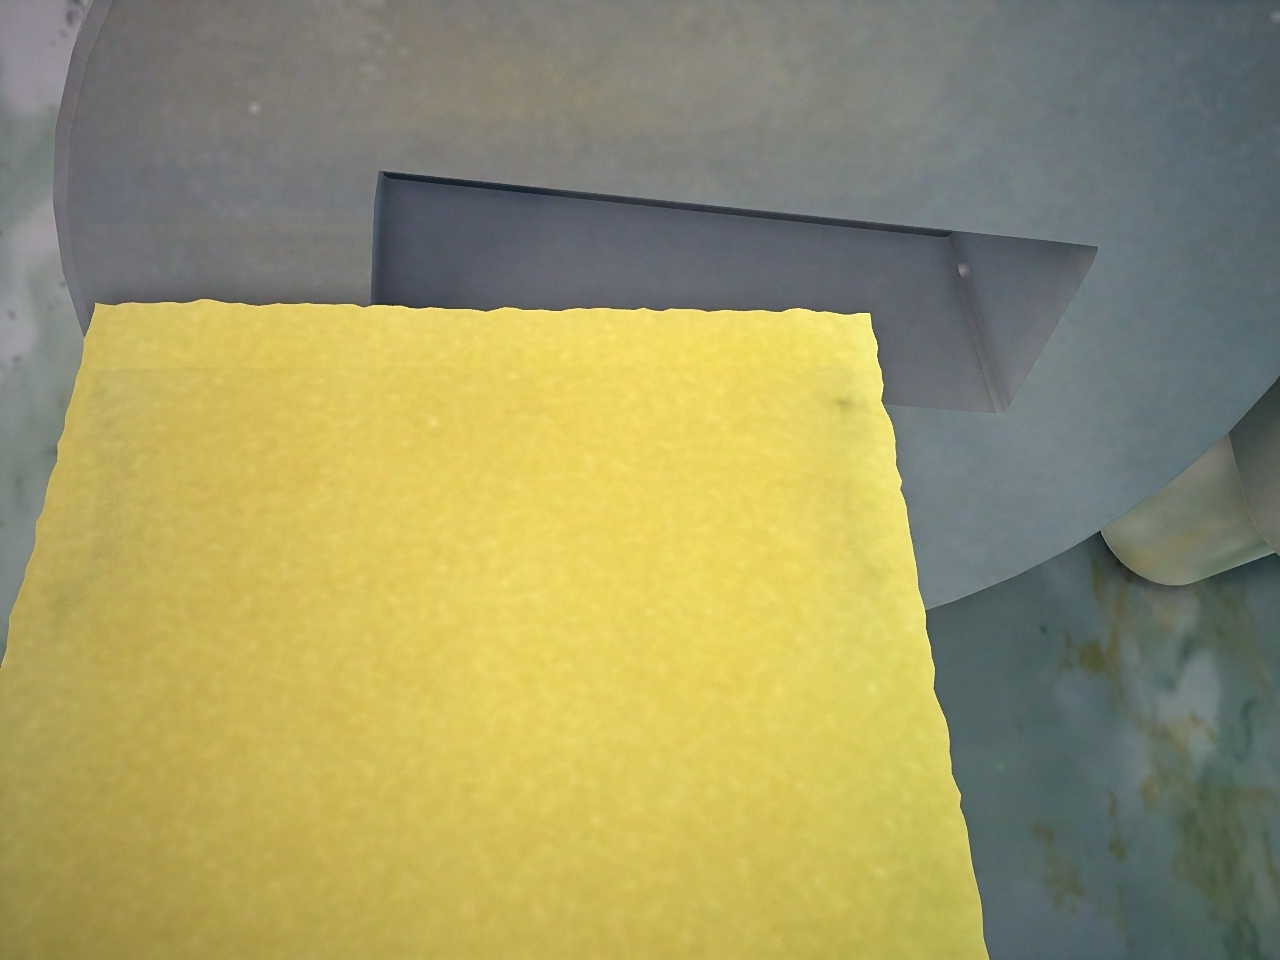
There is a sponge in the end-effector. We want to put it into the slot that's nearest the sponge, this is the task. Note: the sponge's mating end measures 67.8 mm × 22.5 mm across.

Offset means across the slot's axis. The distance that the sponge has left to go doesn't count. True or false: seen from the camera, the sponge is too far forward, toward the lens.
True
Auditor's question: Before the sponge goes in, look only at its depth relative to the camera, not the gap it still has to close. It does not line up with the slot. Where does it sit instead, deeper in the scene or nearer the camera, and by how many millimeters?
Nearer the camera, 3 mm
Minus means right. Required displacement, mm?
-23 mm
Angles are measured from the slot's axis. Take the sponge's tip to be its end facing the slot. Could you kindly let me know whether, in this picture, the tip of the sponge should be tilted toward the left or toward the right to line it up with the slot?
The tip should be tilted toward the left.
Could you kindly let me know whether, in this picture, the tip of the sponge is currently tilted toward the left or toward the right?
The tip is tilted toward the right.
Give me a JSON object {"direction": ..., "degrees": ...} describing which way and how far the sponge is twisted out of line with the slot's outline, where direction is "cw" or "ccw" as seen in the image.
{"direction": "ccw", "degrees": 7}
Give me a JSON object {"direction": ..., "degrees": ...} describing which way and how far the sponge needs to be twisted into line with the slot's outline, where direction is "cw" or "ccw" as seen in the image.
{"direction": "cw", "degrees": 7}
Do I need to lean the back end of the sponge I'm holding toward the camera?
Yes.
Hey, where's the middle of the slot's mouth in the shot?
x=726, y=304
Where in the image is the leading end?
x=493, y=378
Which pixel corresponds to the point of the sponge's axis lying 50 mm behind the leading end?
x=480, y=912
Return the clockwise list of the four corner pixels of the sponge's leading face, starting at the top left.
x=95, y=294, x=872, y=308, x=829, y=451, x=147, y=443
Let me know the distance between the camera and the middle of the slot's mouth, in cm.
14.7 cm
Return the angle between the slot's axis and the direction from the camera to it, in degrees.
44 deg
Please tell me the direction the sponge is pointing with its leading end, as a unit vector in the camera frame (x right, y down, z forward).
[-0.04, -0.82, 0.57]
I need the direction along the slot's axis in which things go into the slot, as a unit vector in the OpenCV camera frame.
[-0.07, -0.76, 0.64]
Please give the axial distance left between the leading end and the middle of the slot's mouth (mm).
11 mm
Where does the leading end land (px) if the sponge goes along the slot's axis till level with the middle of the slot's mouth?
x=493, y=300
